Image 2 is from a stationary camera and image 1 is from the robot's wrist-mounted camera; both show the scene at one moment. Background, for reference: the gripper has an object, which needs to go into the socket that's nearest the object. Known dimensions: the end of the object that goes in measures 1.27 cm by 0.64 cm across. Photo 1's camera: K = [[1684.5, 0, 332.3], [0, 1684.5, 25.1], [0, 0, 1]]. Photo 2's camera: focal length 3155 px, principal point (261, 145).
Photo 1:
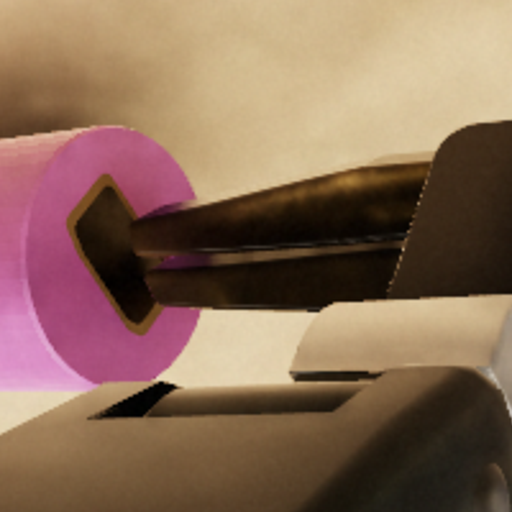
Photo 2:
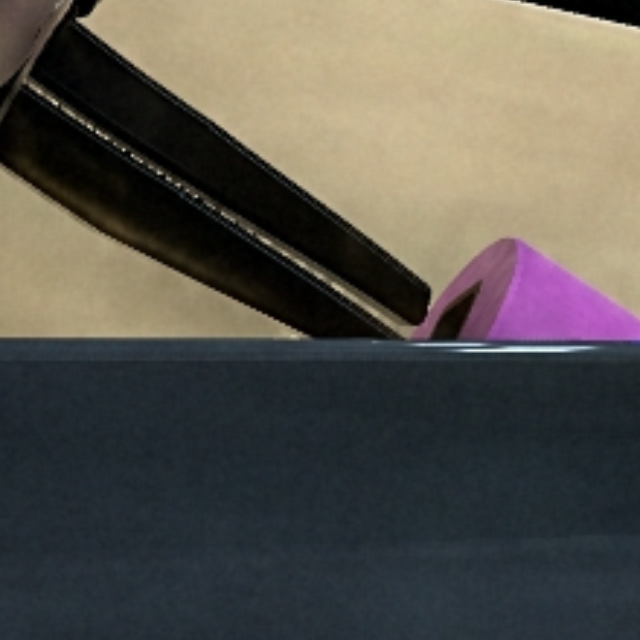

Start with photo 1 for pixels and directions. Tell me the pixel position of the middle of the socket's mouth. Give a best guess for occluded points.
(122, 256)

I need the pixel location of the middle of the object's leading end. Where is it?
(151, 253)

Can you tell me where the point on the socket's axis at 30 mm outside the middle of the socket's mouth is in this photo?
(344, 240)

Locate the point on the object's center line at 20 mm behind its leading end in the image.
(295, 246)

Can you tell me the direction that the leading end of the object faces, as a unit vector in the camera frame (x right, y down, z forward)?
[-0.79, 0.12, 0.60]

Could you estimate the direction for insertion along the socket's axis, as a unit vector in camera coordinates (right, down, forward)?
[-0.80, 0.13, 0.59]

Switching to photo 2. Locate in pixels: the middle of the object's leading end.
(412, 342)

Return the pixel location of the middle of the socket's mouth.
(433, 358)

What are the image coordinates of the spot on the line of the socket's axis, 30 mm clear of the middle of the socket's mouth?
(175, 191)

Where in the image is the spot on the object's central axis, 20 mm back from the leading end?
(244, 229)

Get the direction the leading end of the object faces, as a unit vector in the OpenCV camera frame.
[0.82, 0.55, 0.16]

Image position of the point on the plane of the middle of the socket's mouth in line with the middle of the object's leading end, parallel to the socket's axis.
(430, 353)

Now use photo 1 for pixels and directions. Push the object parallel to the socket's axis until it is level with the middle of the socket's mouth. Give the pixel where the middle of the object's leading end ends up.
(137, 254)

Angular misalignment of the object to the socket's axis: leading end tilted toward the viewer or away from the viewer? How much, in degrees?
0 degrees

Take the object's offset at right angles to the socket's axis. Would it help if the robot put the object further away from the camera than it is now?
No

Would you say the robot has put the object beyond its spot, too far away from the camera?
Yes

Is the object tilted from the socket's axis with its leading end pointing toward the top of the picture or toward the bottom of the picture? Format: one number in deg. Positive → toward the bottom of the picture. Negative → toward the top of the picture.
-1

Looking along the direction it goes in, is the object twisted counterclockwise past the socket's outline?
No.

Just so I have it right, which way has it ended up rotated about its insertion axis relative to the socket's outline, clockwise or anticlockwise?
Clockwise
